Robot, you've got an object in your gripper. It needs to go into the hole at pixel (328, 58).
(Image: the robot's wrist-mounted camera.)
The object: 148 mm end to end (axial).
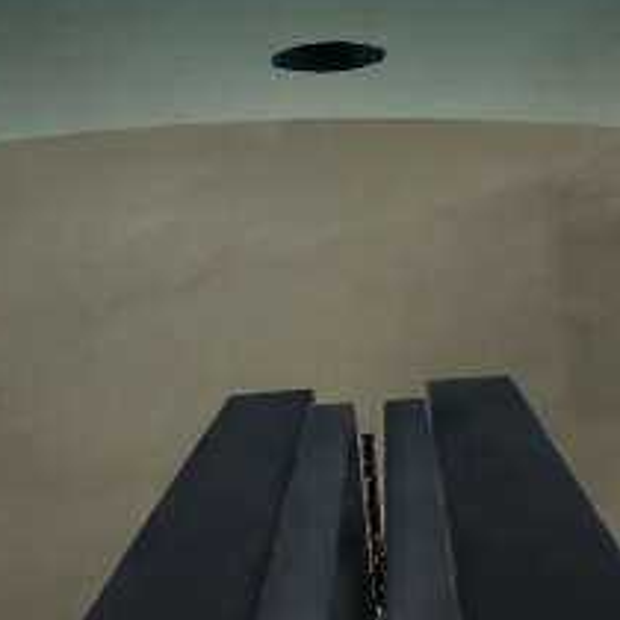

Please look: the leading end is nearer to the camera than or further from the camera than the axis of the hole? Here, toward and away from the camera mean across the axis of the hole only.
further

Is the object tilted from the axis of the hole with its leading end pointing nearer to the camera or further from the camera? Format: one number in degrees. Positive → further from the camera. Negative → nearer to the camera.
3

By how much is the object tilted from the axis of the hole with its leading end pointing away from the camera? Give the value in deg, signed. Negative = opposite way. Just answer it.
3
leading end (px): (367, 432)
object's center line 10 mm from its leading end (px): (377, 555)
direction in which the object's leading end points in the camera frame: [-0.07, -0.98, -0.18]
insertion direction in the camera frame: [-0.06, -0.97, -0.23]
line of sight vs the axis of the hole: 74°
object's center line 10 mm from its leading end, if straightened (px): (377, 553)
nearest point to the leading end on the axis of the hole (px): (356, 463)
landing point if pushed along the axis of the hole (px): (345, 97)
